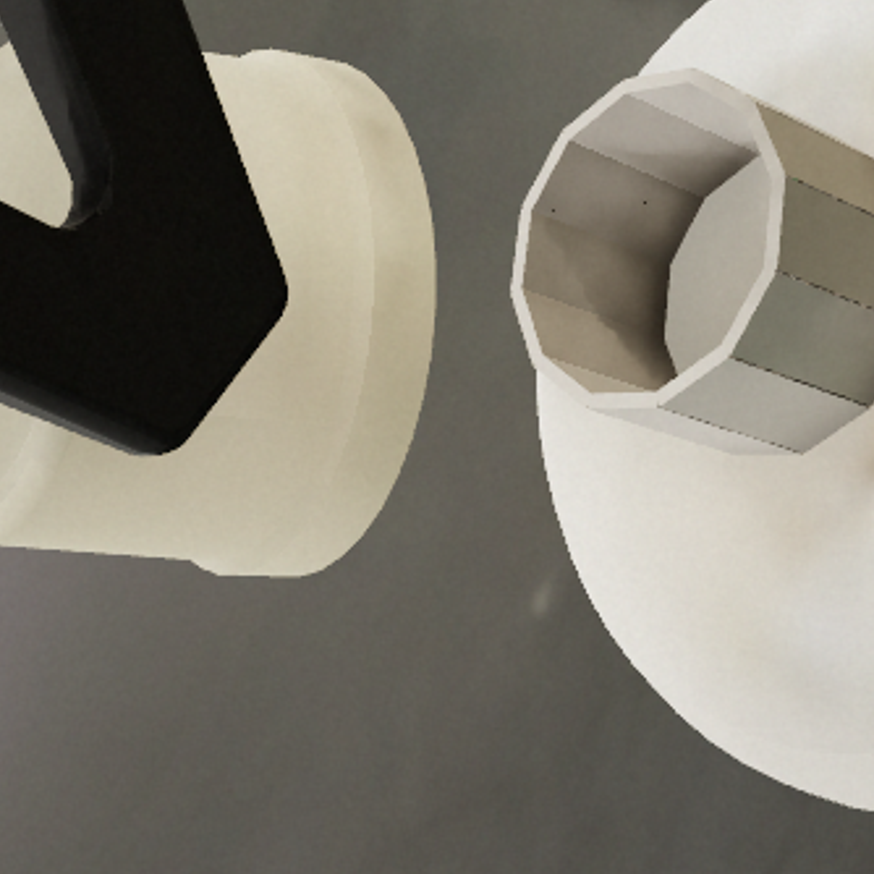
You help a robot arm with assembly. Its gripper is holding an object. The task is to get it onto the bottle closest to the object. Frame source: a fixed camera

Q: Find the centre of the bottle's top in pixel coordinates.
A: (640, 236)
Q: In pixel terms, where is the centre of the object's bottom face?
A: (301, 314)
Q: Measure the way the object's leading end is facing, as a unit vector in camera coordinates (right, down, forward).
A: [0.84, 0.15, 0.52]
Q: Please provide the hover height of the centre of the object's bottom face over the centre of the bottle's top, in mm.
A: 38.2
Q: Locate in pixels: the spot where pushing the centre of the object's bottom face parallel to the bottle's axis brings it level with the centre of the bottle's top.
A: (627, 417)
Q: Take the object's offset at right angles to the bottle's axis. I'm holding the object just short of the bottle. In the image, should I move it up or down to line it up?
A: up
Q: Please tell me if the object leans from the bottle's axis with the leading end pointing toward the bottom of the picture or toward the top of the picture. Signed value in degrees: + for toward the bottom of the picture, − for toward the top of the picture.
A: -10
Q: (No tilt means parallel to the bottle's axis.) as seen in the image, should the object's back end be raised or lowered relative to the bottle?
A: it should be raised.
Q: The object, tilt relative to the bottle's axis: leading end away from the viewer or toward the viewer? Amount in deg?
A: 8° toward
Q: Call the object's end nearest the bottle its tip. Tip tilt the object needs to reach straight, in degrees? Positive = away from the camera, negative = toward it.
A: +8°
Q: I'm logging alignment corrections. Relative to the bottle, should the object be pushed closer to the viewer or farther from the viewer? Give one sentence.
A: It should be pushed farther from the viewer.
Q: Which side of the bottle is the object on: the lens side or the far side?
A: the lens side
